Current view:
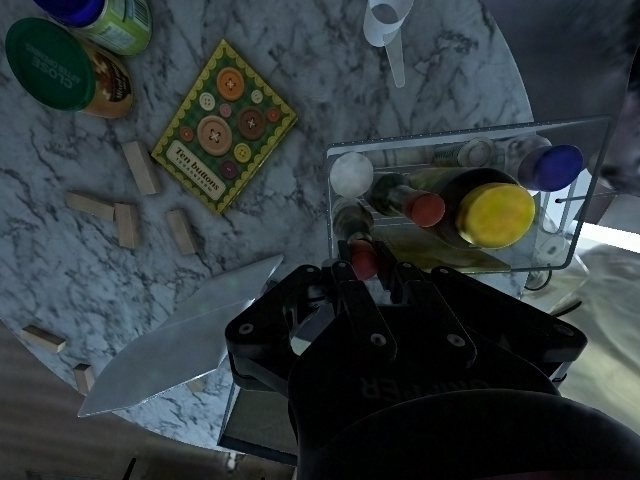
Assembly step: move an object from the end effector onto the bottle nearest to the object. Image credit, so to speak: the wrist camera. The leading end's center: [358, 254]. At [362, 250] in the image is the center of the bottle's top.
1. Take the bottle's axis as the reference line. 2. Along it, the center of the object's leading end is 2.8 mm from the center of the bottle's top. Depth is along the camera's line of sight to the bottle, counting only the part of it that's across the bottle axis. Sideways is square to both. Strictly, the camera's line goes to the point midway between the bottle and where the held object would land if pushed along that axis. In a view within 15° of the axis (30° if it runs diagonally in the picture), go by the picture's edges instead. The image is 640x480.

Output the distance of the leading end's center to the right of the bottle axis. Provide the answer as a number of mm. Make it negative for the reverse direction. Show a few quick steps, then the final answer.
Leading end at [358, 254], bottle at [362, 250]
Gap along the axis ≈ 2.8 mm
Pushed straight on, it lands at [357, 252]
Its miss has a component of 5.2 px left
Scale that way ≈ 1.25 px/mm
Offset = 5.2 / 1.25 = 4.2 mm
So: -4.2
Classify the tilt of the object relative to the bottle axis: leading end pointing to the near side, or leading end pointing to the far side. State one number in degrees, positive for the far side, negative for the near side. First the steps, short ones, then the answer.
If it were straight, the object would be seen about 23° from end-on
It's seen about 29° from end-on
Its tail end leans 29 - 23 = 6° to the far side, so its leading end points to the near side
So: -6
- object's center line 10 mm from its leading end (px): [360, 260]
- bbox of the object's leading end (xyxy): [342, 239, 373, 267]
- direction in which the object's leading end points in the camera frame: [0.01, -0.41, 0.91]
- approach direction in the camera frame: [0.05, -0.31, 0.95]
